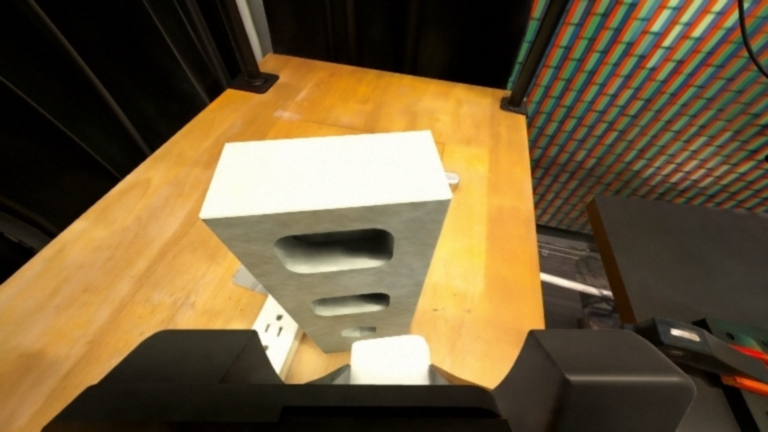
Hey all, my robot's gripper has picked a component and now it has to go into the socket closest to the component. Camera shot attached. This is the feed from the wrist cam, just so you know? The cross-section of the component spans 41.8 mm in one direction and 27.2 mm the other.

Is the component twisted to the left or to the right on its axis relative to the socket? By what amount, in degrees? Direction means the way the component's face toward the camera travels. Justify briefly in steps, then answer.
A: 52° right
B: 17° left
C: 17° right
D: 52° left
Across its leading end, its midline runs from (356, 350) to (426, 342)
Matched to the socket, that would run from (353, 346) to (427, 347)
So it's rolled about 17° to the left
Answer: B
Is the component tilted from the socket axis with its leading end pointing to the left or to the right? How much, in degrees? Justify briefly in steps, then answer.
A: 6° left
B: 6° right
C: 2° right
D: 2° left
Leading end at (390, 347)
10 mm back along its center line: (390, 366)
If it were straight, that would be at (392, 366)
The difference has a component of 2.1 px to the left
At about 1.83 px/mm, that's 2.1 / 1.83 = 1.1 mm
Its rear end leans asin(1.1 / 10) = 6° that way, so its leading end points to the right
Answer: B
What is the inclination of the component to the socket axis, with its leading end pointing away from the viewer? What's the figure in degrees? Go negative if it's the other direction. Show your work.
If it were straight, the component would be seen about 80° from end-on
It's seen about 70° from end-on
Its rear end leans 80 - 70 = 10° toward the viewer, so its leading end points away from the viewer
Answer: +10
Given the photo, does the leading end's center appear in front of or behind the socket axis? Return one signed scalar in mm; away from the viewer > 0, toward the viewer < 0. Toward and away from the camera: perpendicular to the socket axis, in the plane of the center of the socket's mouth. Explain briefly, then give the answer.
Leading end at (390, 347), socket at (351, 305)
Gap along the axis ≈ 25.1 mm
Pushed straight in, it lands at (385, 303)
Its miss has a component of 1.9 px away from the viewer
Scale that way ≈ 0.54 px/mm
Offset = 1.9 / 0.54 = 3.5 mm
Answer: +3.5
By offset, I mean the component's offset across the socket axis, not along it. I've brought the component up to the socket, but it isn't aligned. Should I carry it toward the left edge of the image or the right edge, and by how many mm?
The left edge, 21.1 mm
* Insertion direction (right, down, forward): [-0.11, -0.80, 0.59]
